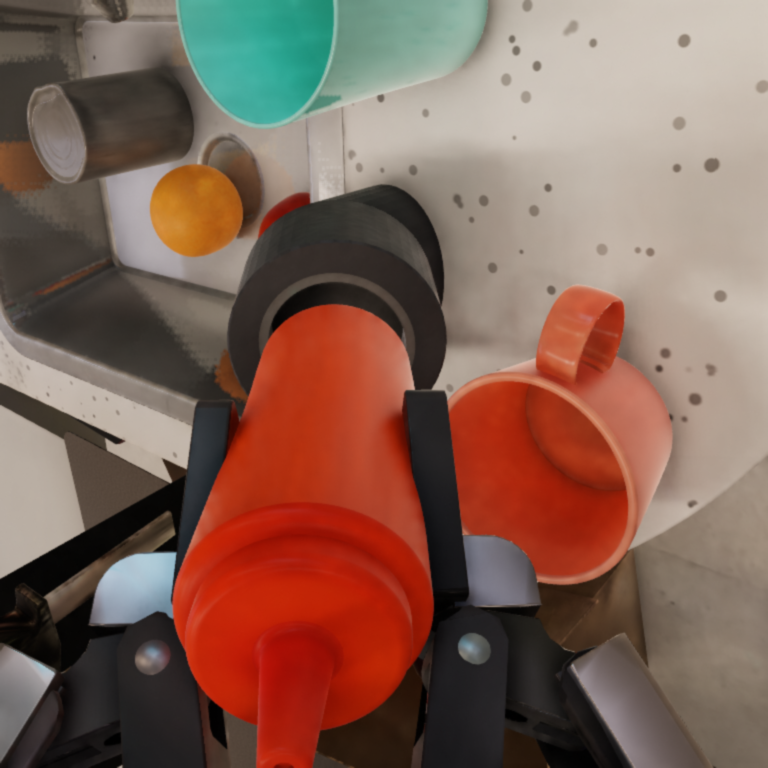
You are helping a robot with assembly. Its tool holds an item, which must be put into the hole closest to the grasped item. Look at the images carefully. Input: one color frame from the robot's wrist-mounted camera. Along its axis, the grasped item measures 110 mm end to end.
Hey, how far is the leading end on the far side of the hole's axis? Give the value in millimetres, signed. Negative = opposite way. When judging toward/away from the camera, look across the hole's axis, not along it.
-5.9

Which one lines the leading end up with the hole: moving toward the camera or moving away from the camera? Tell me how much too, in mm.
away, 5.9 mm

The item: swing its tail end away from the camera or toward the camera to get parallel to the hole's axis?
away

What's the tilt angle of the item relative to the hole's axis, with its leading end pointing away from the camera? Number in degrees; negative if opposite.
3.6

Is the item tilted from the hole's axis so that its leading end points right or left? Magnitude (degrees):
left, 1.5°

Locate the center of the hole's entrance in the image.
(337, 345)

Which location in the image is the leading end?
(335, 372)

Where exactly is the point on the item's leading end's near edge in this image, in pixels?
(336, 300)

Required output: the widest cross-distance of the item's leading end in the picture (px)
149 px

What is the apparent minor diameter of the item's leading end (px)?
134 px

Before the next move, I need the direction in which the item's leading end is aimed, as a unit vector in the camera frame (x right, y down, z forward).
[-0.07, -0.42, 0.91]

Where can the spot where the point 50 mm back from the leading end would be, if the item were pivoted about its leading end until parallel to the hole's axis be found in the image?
(333, 503)

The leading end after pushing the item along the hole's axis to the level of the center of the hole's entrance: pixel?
(336, 325)
